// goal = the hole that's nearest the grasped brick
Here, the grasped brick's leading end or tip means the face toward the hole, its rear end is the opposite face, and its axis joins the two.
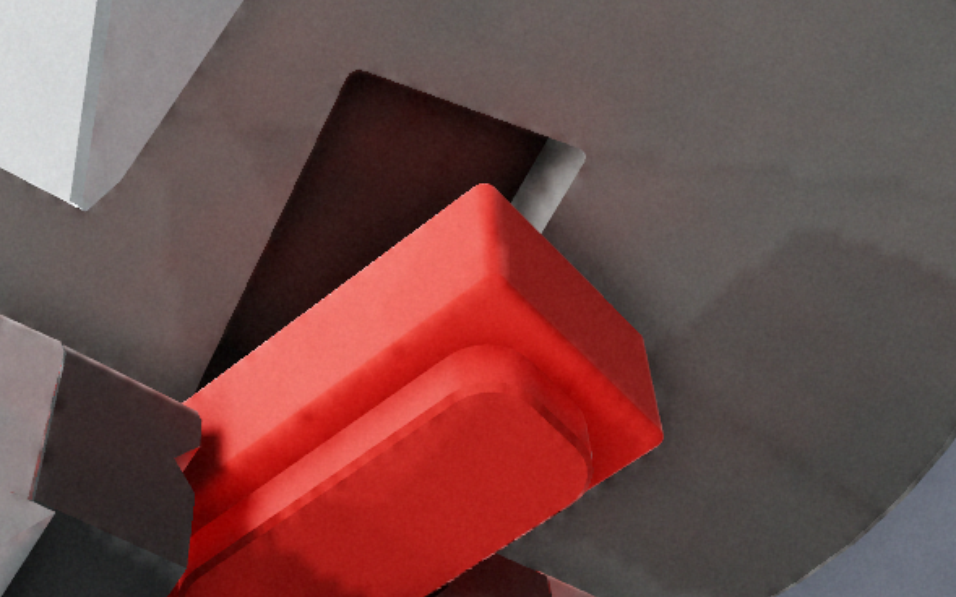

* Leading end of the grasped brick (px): (376, 396)
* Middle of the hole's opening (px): (375, 289)
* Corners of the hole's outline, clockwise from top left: (352, 66), (590, 152), (394, 477), (186, 410)
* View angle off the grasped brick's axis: 37°
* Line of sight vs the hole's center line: 39°
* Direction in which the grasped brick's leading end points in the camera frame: [0.05, -0.53, 0.84]
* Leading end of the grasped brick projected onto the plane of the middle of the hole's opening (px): (378, 296)
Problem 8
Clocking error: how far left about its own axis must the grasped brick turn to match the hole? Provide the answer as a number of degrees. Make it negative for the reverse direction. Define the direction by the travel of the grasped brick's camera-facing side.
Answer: 26
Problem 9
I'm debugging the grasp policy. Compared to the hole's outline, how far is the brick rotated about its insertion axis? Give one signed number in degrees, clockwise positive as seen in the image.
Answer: 26°
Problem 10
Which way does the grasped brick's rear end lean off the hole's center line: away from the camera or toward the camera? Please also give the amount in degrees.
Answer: Toward, 5°
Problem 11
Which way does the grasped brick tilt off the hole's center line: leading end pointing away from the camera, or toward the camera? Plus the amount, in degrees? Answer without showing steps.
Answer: Away, 5°
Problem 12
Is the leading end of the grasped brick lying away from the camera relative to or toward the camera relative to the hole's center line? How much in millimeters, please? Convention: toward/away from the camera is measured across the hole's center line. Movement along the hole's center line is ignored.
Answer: Away, 0.6 mm
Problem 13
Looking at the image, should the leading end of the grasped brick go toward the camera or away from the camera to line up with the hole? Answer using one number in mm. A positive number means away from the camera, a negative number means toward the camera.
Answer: -0.6
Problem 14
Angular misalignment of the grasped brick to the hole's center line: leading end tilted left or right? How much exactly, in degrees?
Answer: Left, 1°
